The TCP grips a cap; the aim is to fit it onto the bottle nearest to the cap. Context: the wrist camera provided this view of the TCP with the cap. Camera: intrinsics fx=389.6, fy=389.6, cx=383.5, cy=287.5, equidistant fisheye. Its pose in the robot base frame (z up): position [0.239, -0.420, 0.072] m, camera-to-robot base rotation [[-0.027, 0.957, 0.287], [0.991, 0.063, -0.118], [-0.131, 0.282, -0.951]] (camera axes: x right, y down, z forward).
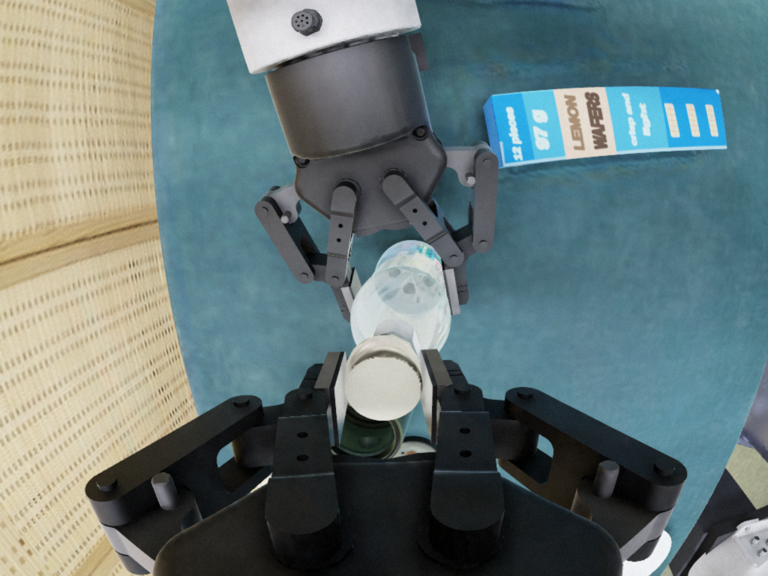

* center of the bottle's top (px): [391, 356]
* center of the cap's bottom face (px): [383, 367]
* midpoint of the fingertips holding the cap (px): [383, 379]
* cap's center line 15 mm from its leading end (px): [383, 385]
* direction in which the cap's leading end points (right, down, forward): [-0.02, -0.27, 0.96]
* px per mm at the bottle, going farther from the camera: 1.9
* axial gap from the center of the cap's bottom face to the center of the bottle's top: 15.8 mm
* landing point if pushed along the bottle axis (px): [387, 351]
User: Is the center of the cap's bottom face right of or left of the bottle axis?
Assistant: left
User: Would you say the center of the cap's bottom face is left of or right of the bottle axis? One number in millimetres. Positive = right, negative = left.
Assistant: -2.2
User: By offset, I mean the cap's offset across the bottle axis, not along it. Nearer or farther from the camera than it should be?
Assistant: nearer
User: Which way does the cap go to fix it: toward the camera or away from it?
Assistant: Away from the camera, 2.3 mm.
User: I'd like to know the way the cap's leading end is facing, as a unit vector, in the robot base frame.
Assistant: [0.01, -0.15, -0.99]
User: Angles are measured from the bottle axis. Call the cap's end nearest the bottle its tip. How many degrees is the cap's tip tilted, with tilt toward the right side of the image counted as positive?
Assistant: -8°
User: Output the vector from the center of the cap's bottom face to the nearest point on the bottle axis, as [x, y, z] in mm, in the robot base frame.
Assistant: [2.7, 1.7, 0.0]
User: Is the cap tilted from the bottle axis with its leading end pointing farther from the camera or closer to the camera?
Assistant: farther
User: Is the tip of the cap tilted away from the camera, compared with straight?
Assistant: Yes
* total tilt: 9°
